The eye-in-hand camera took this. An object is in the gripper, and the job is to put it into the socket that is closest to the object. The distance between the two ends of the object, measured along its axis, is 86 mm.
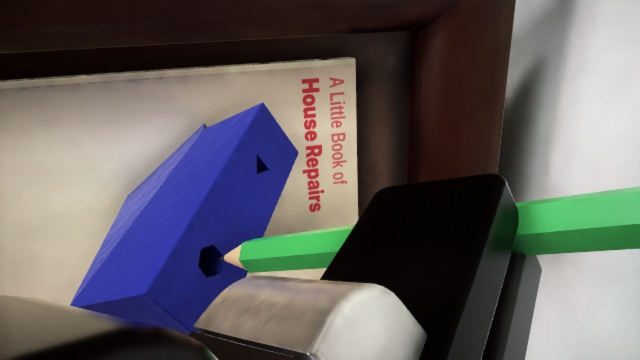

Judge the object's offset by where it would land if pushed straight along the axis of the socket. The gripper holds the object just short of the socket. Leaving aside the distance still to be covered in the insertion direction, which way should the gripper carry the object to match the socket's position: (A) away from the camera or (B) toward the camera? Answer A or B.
A
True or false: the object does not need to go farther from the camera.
False
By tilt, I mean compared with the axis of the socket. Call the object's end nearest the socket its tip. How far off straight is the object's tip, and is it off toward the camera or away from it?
8°, away from the camera
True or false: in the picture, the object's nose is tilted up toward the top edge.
True
